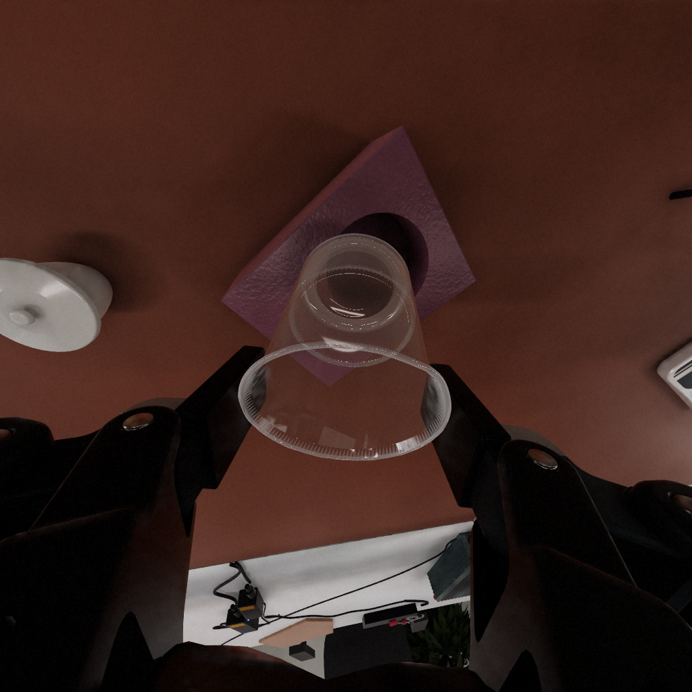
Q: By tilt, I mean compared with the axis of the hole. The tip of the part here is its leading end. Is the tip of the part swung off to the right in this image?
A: Yes.
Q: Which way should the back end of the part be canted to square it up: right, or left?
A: It should be canted right.
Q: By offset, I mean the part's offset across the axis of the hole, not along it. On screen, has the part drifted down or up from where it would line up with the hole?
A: Down
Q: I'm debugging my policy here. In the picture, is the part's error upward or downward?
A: Downward
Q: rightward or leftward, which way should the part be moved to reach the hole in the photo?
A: rightward
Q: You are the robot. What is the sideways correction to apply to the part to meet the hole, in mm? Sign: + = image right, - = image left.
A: +13.8 mm
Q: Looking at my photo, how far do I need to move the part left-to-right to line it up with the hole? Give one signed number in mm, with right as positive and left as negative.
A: +13.8 mm
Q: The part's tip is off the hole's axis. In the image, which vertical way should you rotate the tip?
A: Down
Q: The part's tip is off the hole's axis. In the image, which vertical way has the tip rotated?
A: Up
